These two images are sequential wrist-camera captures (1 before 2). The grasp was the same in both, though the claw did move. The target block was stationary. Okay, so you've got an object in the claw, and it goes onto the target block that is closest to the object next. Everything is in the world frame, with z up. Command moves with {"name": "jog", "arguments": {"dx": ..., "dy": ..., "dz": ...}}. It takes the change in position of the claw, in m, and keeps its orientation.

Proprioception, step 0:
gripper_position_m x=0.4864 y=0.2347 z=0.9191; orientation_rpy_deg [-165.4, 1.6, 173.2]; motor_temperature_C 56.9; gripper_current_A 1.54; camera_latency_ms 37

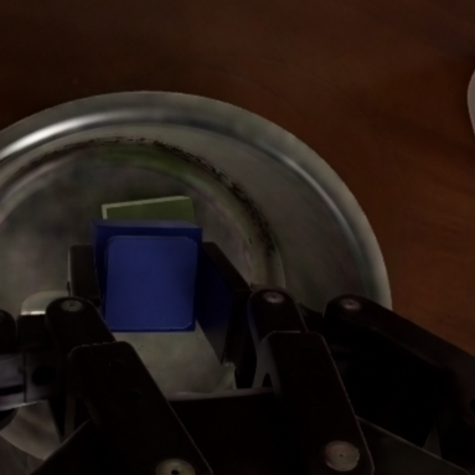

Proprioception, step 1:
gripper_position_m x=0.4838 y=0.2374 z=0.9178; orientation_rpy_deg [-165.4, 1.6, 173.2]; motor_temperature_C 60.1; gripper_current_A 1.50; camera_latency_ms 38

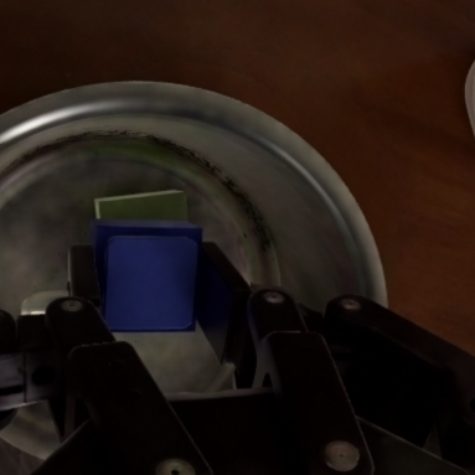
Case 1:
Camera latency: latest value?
38 ms

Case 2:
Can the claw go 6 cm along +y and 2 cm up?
{"name": "jog", "arguments": {"dx": 0.0000, "dy": 0.0600, "dz": 0.0200}}
